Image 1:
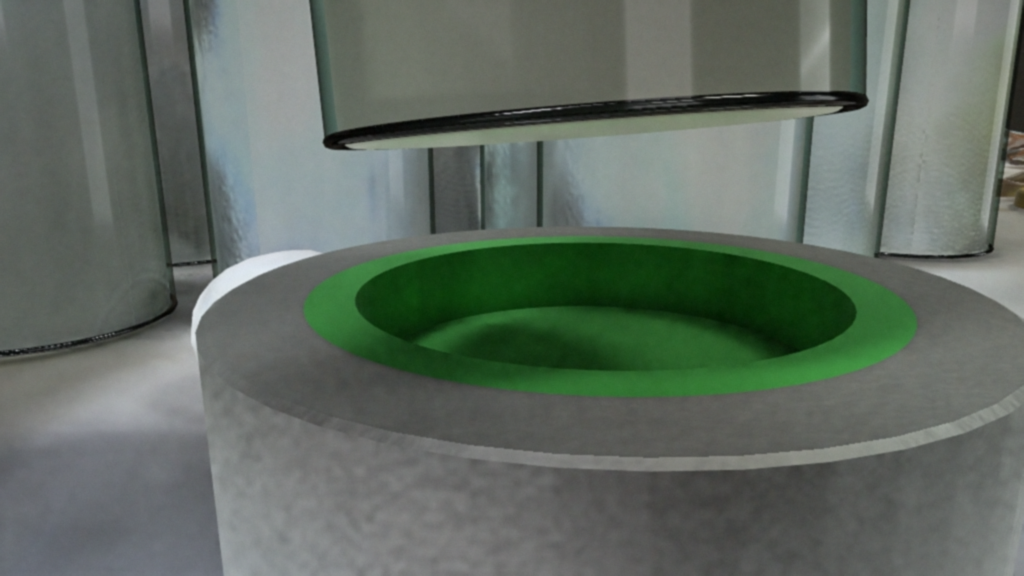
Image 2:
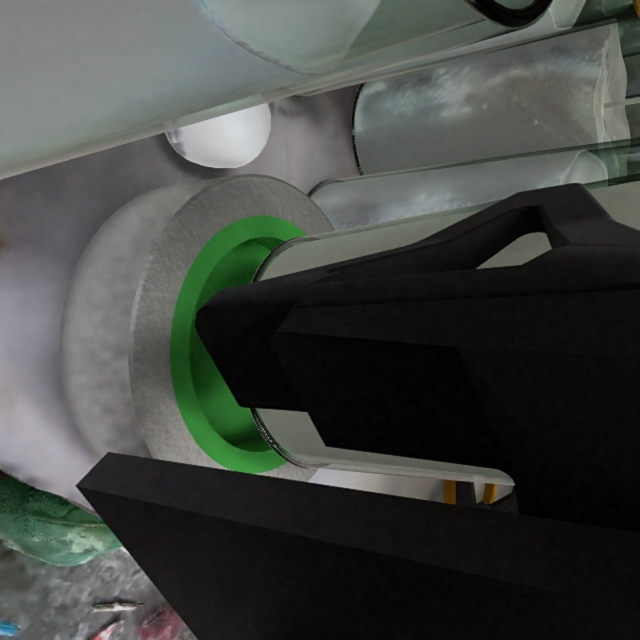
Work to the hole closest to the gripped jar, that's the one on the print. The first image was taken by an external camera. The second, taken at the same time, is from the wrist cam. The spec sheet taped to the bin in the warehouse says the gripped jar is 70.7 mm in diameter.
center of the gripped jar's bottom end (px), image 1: (585, 132)
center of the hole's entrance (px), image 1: (596, 286)
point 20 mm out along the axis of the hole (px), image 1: (599, 153)
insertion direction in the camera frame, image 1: [0.01, 0.97, 0.25]
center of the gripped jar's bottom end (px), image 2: (317, 351)
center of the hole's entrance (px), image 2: (270, 344)
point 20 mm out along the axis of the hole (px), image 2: (318, 347)
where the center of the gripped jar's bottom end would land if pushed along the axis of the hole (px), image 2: (261, 347)
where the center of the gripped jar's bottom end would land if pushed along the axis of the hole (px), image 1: (582, 293)
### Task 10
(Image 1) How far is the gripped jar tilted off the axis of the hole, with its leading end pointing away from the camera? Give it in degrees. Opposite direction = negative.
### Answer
-4
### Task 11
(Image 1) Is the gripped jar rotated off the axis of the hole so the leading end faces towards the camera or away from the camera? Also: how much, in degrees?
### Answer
towards, 4°
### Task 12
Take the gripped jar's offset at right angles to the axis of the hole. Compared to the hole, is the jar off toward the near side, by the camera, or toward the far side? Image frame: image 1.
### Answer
Toward the near side, 4.3 mm.
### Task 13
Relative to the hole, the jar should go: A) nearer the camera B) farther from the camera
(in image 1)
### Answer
B
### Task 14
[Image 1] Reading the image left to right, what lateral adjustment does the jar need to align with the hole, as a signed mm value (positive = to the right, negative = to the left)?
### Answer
+2.1 mm
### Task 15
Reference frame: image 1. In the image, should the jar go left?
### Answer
No
